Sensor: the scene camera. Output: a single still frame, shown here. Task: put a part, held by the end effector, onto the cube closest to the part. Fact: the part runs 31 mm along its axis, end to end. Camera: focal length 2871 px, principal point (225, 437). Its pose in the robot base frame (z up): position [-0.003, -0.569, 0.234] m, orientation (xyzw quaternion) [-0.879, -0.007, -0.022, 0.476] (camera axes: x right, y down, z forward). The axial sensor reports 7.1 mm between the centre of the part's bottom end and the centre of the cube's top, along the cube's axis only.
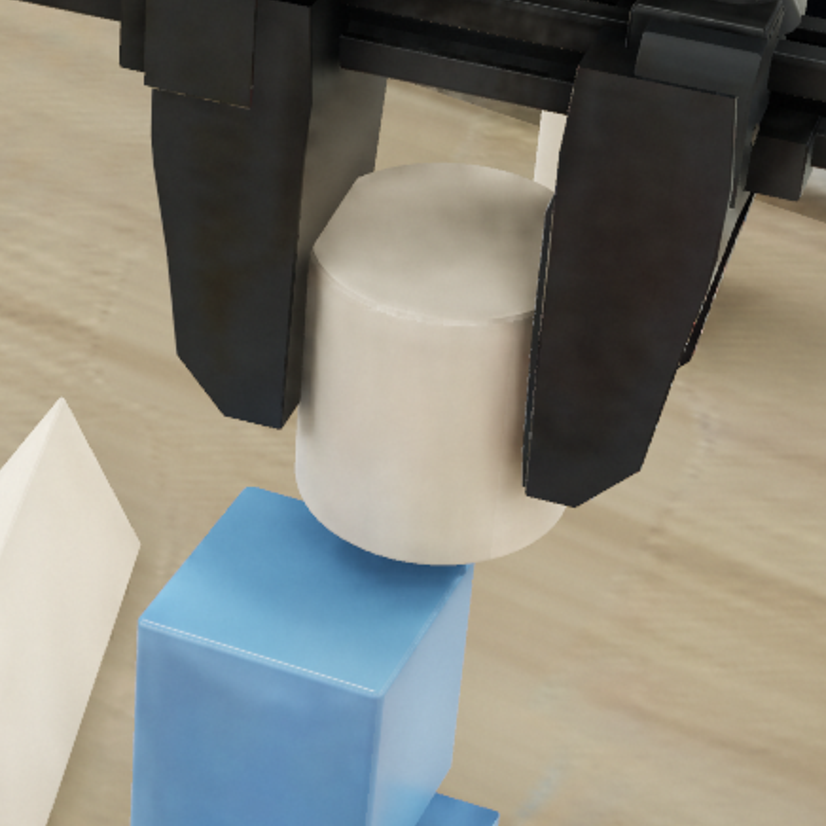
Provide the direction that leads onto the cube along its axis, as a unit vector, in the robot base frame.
[0.00, 0.00, -1.00]

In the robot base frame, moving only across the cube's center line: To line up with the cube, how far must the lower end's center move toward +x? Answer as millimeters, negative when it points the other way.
-12.8

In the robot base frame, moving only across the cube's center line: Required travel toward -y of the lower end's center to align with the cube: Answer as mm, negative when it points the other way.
9.4

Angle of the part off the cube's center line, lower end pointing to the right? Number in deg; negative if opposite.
1.1

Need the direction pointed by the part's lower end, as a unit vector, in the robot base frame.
[0.03, 0.08, -1.00]

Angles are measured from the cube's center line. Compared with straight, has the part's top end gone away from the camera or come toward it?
Toward

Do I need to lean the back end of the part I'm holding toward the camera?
No.

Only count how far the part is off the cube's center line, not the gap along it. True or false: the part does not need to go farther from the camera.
True

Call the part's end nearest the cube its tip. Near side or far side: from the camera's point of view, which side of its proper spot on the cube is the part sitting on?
Far side

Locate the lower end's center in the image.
(432, 480)

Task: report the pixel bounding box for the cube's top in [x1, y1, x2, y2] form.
[131, 480, 480, 697]

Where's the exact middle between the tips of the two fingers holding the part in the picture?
(435, 404)

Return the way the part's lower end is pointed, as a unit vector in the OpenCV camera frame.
[-0.02, 0.79, 0.61]

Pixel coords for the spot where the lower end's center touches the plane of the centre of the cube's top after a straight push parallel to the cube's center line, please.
(426, 535)
